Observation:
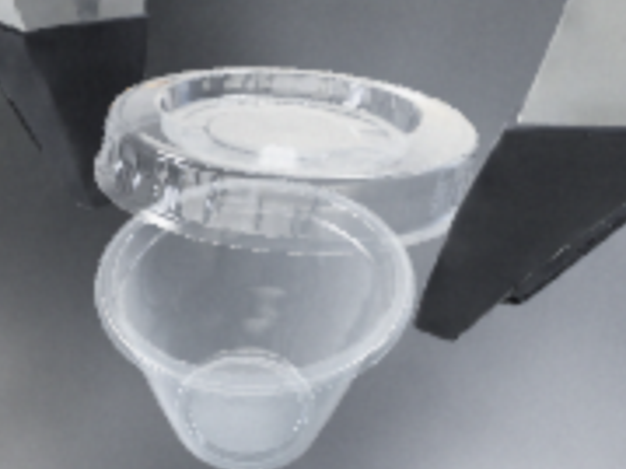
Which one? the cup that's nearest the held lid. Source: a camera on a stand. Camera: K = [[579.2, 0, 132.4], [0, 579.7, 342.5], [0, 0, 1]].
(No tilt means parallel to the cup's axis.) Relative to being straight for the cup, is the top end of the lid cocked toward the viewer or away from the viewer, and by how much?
Away from the viewer, 12°
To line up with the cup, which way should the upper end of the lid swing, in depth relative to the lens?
Toward the lens
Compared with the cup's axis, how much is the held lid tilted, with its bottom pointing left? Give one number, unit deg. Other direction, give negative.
6
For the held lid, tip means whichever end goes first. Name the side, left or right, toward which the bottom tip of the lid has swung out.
left
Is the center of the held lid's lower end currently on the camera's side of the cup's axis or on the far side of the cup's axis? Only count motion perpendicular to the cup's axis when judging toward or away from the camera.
far side
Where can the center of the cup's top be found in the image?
(247, 265)
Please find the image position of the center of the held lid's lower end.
(275, 166)
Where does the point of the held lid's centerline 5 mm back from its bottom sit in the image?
(281, 127)
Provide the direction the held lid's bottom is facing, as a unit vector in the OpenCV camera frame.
[-0.01, 0.79, 0.62]
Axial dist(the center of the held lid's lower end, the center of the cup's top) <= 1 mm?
no
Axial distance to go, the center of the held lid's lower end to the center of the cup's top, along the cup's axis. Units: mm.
12 mm
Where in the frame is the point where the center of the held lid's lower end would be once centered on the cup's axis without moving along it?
(248, 196)
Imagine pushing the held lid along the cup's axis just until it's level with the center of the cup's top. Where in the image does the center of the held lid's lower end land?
(271, 236)
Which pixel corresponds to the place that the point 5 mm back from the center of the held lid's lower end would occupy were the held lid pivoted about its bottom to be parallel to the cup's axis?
(277, 131)
